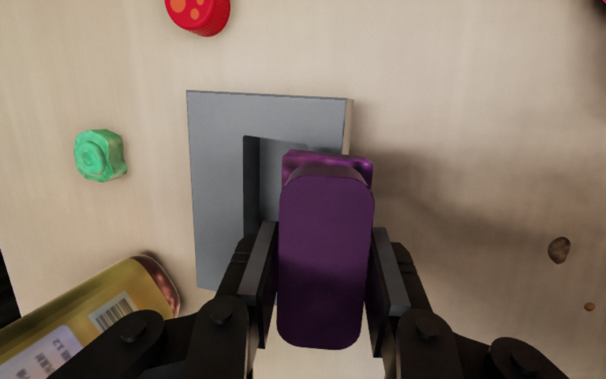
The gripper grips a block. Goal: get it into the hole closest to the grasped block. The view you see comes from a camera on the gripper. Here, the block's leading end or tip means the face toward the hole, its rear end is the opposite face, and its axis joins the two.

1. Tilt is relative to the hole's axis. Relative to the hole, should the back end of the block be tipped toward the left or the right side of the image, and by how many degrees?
Toward the left side, 11 degrees
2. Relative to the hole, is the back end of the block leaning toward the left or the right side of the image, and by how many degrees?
Toward the right side, 11 degrees
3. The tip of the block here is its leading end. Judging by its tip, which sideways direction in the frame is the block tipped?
Left
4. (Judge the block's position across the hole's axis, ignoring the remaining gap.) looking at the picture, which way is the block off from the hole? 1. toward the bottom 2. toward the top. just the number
1
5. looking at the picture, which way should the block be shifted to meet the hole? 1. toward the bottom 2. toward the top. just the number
2
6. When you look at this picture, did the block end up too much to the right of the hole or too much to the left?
right
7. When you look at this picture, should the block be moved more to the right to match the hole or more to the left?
left
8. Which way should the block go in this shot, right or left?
It should go left.
